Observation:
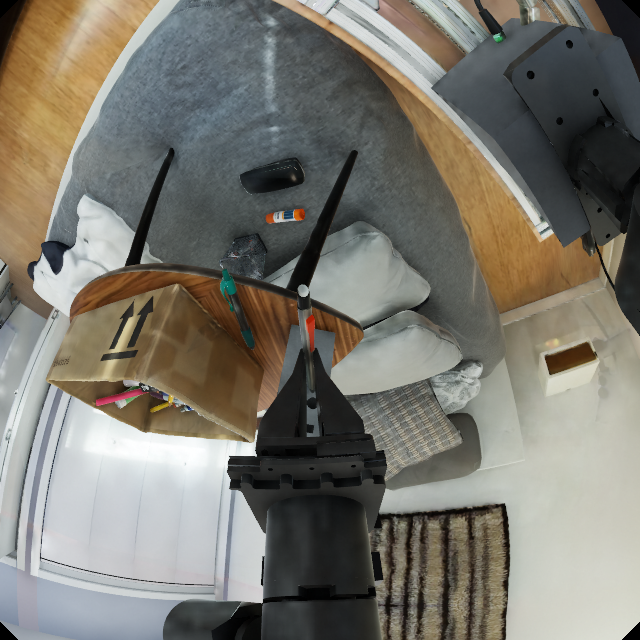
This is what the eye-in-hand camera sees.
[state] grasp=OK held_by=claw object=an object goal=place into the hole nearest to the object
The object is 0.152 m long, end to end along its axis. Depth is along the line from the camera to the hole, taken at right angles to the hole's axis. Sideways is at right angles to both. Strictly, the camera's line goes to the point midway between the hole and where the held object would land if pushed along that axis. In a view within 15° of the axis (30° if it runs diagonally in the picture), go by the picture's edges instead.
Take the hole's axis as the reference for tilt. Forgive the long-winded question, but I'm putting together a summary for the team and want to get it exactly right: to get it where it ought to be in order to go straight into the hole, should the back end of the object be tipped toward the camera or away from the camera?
Away
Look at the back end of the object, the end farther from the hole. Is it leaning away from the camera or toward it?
Toward it
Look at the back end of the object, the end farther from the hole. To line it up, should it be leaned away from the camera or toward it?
Away
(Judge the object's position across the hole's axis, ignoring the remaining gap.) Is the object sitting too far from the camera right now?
Yes
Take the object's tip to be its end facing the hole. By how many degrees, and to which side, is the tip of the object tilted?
9° to the right
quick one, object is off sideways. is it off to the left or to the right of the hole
to the left
